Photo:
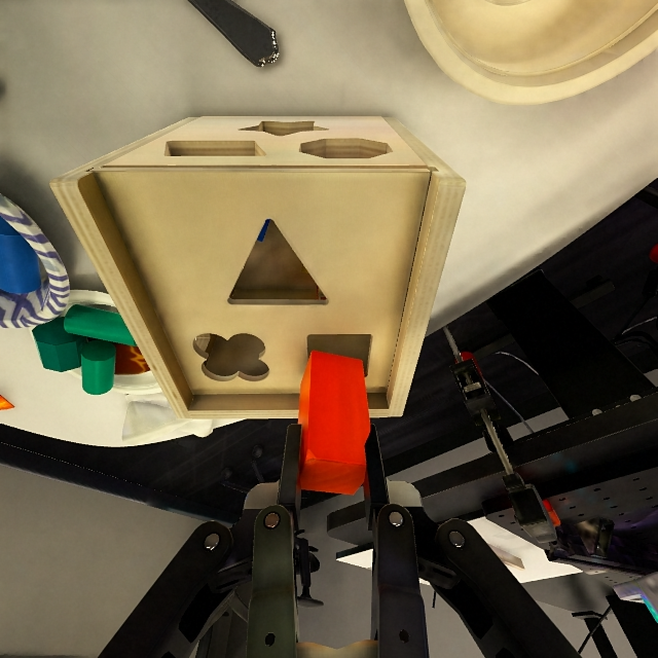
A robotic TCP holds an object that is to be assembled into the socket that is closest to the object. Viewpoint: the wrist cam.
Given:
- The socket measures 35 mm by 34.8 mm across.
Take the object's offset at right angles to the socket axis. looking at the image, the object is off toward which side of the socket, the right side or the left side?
the left side
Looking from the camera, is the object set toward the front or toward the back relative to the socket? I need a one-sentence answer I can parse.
It is set toward the back.
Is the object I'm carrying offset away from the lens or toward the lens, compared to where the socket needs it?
It's offset away from the lens.
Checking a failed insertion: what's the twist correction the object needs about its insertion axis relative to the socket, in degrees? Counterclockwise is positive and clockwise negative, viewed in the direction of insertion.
15°
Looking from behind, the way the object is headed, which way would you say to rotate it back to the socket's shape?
Counterclockwise.
